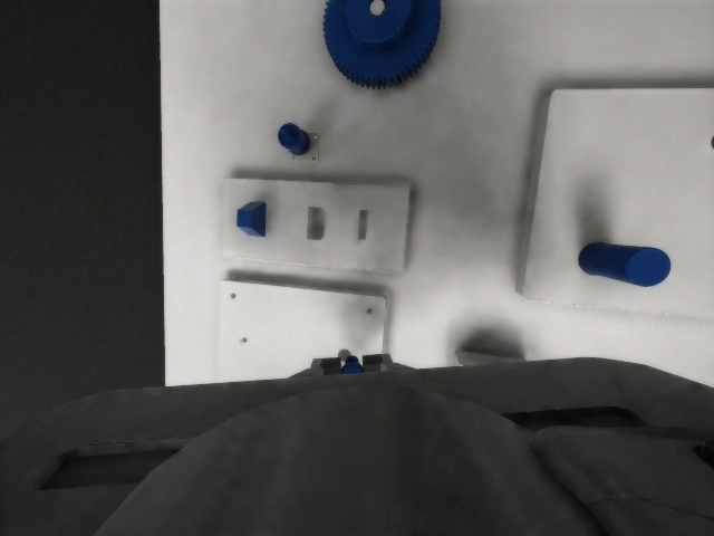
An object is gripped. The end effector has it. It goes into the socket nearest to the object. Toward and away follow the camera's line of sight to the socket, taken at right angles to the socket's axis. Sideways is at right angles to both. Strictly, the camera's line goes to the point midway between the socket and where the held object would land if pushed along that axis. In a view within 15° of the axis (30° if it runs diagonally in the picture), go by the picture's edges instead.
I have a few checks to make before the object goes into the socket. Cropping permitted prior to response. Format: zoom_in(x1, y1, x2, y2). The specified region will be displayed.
zoom_in(300, 300, 420, 420)
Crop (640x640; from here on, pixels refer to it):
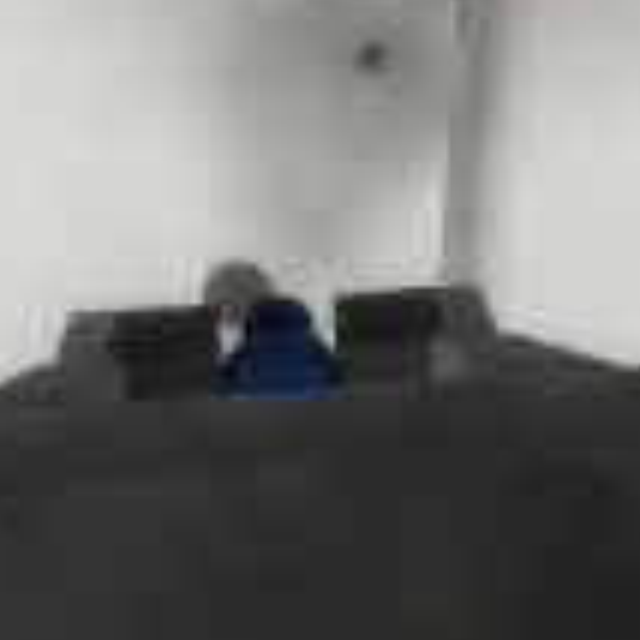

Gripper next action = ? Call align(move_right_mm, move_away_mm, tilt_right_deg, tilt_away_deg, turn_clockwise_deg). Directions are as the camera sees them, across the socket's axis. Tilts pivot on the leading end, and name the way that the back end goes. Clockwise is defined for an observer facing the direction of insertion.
align(-5.9, 3.2, -7, 12, 0)

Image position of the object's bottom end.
[278, 329]

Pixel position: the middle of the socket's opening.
[237, 294]

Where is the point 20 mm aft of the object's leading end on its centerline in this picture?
[280, 387]

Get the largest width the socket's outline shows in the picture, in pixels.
71 px

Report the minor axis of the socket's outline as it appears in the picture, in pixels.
64 px

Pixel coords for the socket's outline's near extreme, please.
[252, 265]

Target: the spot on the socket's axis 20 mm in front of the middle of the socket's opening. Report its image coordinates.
[195, 369]

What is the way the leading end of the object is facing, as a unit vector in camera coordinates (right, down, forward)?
[-0.03, 0.01, 1.00]

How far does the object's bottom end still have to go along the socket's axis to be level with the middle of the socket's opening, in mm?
9.1 mm

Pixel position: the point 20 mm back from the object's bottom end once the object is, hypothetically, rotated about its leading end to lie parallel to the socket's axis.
[238, 412]

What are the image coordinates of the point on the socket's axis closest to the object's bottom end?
[219, 326]

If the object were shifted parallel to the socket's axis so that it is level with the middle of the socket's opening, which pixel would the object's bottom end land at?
[293, 297]
